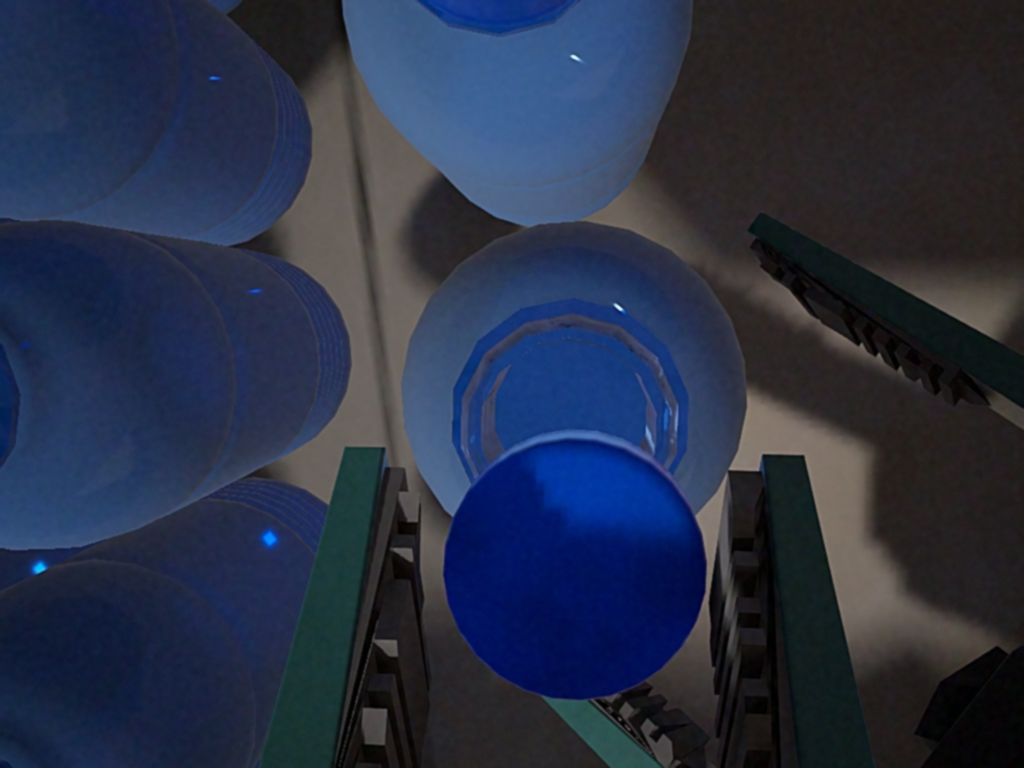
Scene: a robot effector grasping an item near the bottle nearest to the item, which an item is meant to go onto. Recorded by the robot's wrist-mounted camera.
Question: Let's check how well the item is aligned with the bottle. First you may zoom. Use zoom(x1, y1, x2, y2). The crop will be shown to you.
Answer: zoom(290, 138, 920, 768)
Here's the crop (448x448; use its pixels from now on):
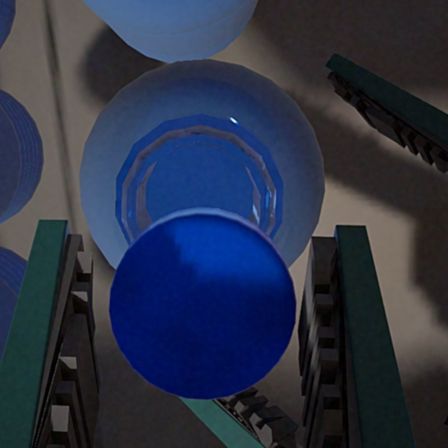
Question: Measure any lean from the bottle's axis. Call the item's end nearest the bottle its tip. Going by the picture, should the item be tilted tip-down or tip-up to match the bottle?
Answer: tip-up
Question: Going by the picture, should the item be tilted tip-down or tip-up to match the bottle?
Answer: tip-up
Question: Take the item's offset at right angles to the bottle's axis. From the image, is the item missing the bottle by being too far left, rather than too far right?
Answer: No
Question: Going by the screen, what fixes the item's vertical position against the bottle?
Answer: Bring it higher
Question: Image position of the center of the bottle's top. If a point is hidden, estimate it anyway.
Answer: (197, 207)
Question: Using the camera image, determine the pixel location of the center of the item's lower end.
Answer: (202, 296)
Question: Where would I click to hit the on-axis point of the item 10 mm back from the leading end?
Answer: (202, 304)
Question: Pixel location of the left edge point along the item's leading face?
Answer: (114, 295)
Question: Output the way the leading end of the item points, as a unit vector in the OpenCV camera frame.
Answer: [0.06, 0.01, 1.00]
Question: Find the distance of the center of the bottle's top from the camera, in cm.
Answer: 14.6 cm
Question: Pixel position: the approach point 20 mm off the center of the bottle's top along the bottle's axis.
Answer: (196, 221)
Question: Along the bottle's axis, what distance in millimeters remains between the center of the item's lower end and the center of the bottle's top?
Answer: Hard to tell when looking along the axis: probably 0 to 12 mm. A look from the side would settle it.
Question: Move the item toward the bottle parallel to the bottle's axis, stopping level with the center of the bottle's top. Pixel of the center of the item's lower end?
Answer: (203, 292)
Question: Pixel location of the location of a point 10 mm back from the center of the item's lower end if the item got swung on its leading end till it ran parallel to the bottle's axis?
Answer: (202, 309)
